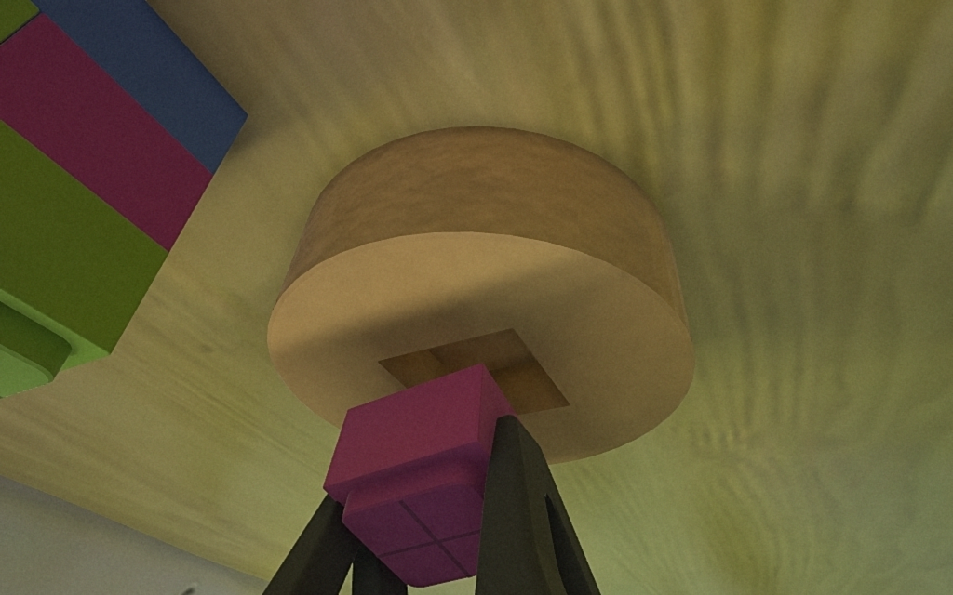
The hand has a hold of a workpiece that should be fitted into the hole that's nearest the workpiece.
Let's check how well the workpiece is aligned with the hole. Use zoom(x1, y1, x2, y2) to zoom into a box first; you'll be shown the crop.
zoom(200, 155, 640, 595)
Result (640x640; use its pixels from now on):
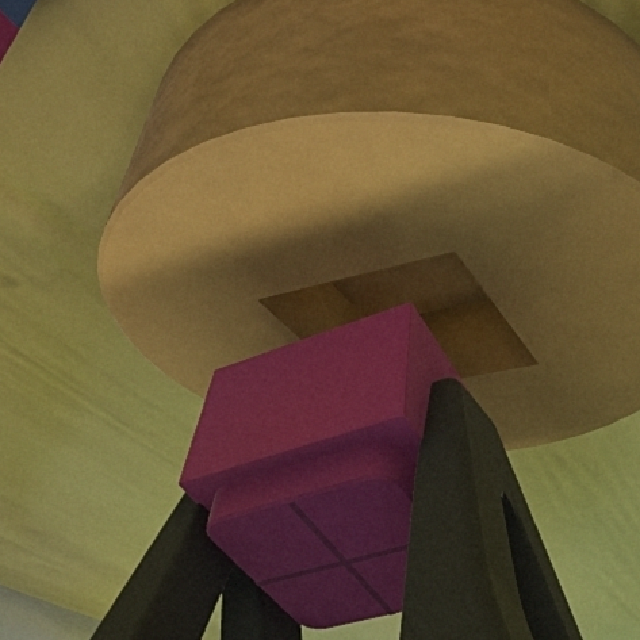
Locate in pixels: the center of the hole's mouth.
(402, 333)
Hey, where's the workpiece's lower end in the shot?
(362, 409)
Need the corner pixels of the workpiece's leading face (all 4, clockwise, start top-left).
(212, 370), (411, 301), (505, 446), (323, 497)
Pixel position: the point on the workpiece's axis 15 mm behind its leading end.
(352, 497)
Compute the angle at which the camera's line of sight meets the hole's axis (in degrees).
59°
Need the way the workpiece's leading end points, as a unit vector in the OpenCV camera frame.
[0.05, -0.57, 0.82]
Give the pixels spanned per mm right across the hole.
6.5
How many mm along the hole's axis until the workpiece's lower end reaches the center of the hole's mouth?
12.3 mm
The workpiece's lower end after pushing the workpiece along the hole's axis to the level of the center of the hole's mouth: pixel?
(370, 336)
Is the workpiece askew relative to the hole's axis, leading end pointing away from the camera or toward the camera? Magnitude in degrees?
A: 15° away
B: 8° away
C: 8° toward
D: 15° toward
A
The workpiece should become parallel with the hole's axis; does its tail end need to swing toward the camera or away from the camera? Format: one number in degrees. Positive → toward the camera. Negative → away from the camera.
-15
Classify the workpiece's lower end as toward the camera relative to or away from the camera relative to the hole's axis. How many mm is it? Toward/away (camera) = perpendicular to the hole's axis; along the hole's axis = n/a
away, 2.1 mm
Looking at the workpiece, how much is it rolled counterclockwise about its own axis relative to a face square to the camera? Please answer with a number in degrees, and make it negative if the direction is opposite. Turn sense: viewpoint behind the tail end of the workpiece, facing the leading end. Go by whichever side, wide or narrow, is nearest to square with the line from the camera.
33
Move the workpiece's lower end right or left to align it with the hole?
right
